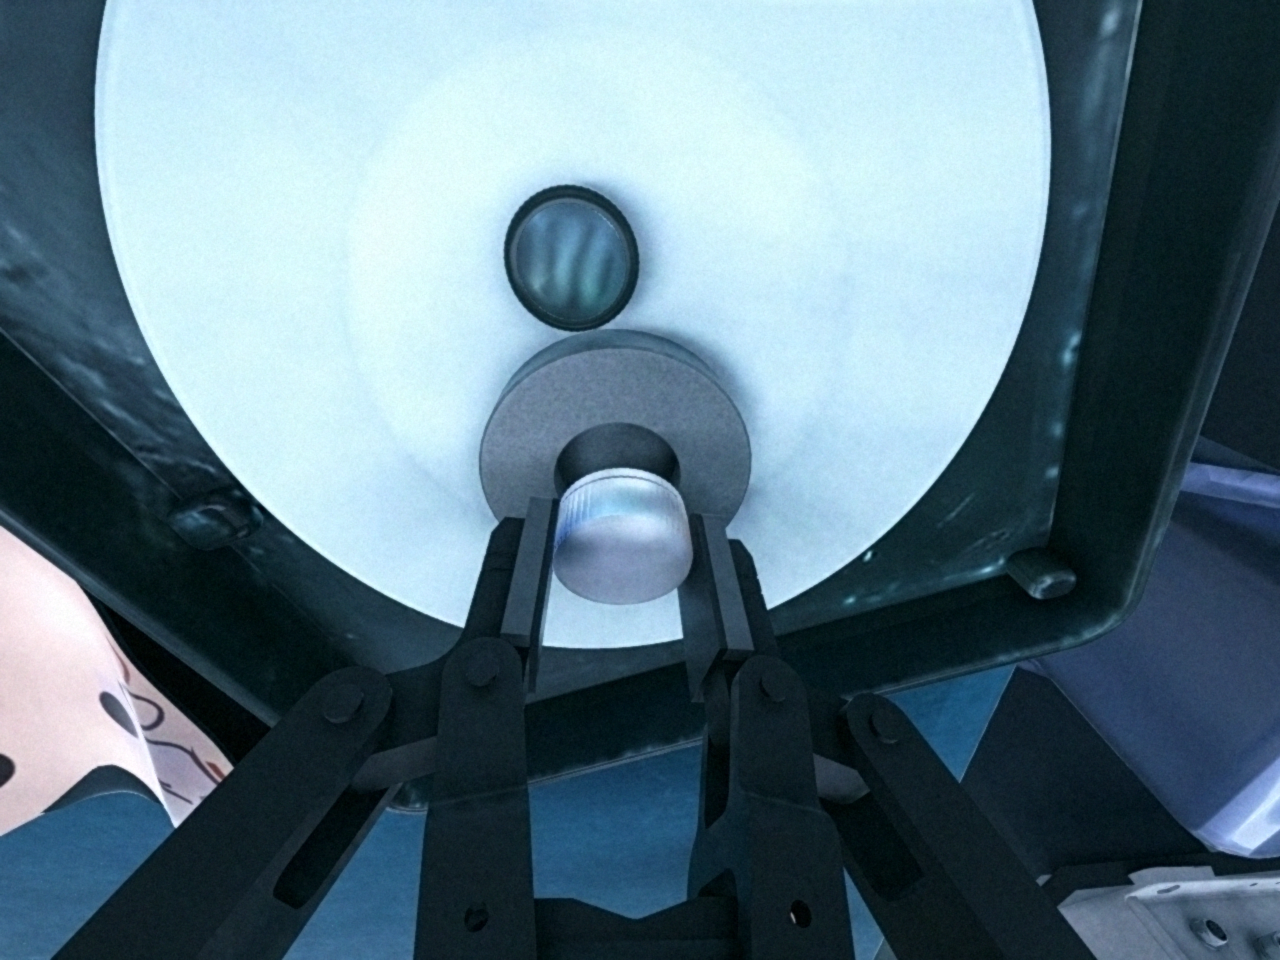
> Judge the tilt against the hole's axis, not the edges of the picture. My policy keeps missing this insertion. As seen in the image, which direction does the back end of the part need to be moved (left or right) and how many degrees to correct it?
Right, 2 degrees
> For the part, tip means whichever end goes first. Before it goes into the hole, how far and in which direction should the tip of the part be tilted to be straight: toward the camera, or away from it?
10° away from the camera
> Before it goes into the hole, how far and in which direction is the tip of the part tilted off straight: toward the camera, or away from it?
10° toward the camera
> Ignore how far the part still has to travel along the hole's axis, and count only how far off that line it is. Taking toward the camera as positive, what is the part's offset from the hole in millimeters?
-1.3 mm
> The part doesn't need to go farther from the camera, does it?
No, it doesn't.
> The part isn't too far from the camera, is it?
Yes, it is.
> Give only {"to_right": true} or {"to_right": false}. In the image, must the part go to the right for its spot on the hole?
{"to_right": false}
